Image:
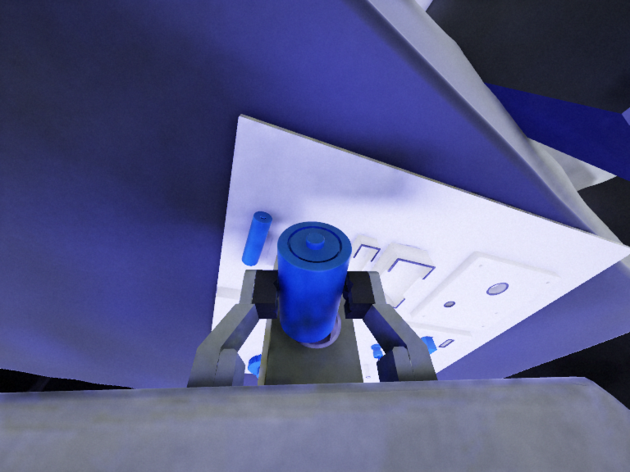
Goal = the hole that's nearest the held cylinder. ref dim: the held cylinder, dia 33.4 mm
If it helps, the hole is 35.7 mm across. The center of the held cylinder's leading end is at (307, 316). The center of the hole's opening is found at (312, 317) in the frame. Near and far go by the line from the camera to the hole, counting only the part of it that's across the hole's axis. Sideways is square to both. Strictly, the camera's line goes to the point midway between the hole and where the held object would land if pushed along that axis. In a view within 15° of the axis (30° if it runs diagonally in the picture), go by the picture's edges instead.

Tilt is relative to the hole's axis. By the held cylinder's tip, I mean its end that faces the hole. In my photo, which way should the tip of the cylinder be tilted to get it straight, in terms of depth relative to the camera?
Toward the camera
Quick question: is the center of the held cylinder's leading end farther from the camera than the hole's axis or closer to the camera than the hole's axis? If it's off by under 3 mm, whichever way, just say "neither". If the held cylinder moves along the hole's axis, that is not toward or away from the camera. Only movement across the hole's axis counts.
closer
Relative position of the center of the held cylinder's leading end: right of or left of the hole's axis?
left
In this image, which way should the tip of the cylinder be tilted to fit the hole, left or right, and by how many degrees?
Left, 12 degrees
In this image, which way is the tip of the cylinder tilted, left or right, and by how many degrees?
Right, 12 degrees
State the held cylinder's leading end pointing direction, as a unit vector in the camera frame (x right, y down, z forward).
[-0.08, 0.77, 0.63]
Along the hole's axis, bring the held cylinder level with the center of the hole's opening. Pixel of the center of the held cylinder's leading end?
(302, 326)
